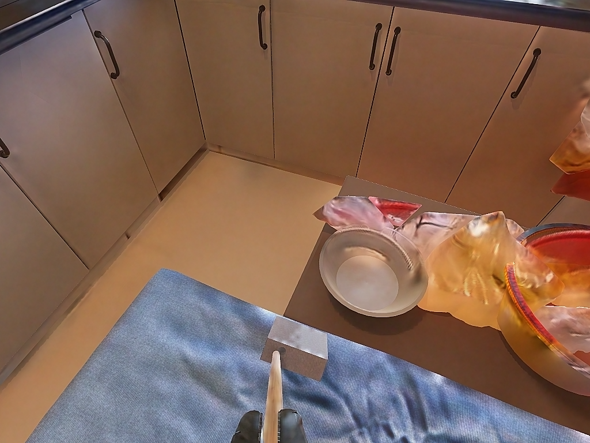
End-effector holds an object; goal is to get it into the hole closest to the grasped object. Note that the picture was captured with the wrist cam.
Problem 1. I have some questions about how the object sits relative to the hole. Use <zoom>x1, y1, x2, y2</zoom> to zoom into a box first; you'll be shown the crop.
<zoom>230, 310, 330, 410</zoom>
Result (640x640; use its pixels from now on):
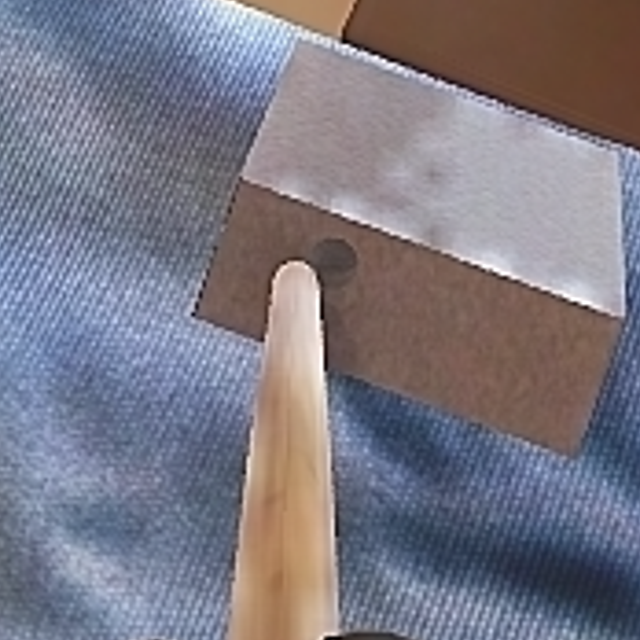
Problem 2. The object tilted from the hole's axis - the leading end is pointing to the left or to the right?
left
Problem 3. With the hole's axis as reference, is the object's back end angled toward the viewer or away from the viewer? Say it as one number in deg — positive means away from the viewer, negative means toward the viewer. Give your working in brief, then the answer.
Leading end at [295, 283]
50 mm back along its center line: [293, 355]
If it were straight, that would be at [235, 476]
The difference has a component of 124.0 px toward the viewer
At about 9.08 px/mm, that's 124.0 / 9.08 = 13.7 mm
Its back end leans asin(13.7 / 50) = 16° that way, so its leading end points away from the viewer
Final answer: -16
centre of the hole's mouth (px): [332, 263]
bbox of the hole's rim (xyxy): [306, 237, 358, 289]
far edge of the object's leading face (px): [289, 305]
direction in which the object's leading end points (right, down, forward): [-0.05, 0.22, 0.98]
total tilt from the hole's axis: 16°
